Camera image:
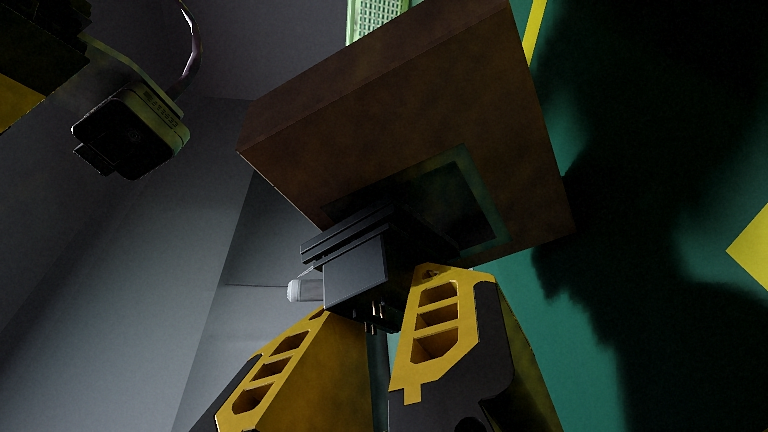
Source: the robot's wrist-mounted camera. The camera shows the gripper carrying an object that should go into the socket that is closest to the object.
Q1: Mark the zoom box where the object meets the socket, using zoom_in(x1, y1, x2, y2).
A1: zoom_in(160, 20, 550, 410)
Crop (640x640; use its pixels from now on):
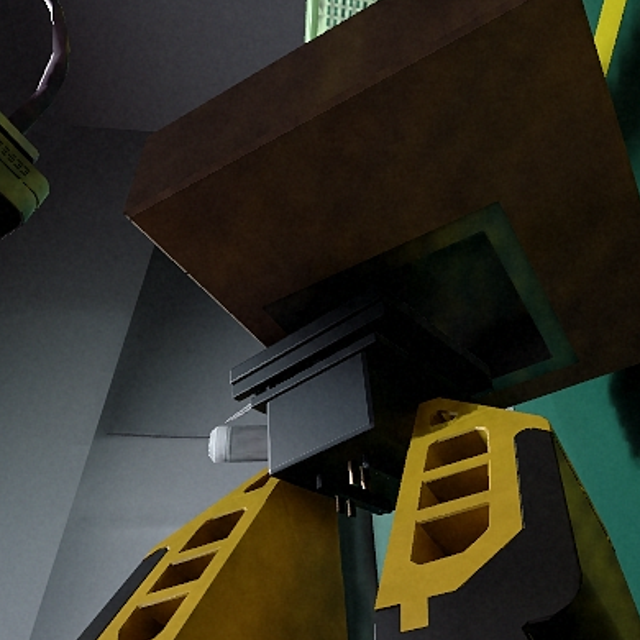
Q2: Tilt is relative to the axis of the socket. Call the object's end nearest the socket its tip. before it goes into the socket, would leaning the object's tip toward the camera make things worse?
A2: yes
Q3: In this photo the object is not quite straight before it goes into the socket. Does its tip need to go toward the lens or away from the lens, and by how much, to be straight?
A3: Away from the lens, 7°
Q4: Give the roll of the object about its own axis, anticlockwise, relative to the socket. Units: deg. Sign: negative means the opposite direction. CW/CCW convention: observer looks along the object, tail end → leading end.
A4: 10
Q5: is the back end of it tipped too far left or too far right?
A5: right
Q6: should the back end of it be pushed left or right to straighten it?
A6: left
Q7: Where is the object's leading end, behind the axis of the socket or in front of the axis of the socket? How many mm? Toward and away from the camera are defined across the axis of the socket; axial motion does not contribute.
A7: 3.8 mm behind
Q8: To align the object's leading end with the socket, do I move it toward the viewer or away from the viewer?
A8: Toward
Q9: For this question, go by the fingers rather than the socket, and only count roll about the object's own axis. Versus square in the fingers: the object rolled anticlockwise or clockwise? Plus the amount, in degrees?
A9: 10 degrees anticlockwise
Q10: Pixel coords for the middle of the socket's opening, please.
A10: [430, 336]
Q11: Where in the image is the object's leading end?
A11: [364, 367]
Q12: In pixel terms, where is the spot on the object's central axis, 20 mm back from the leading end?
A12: [373, 443]
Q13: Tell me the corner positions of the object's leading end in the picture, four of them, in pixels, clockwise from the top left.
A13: [229, 368], [378, 281], [489, 365], [353, 429]
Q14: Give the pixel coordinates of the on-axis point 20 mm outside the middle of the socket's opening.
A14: [442, 406]
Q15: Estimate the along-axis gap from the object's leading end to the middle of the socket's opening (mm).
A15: 3.9
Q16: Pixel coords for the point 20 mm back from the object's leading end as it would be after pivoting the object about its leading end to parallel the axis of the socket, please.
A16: [368, 439]
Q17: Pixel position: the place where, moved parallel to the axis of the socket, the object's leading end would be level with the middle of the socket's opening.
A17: [363, 354]
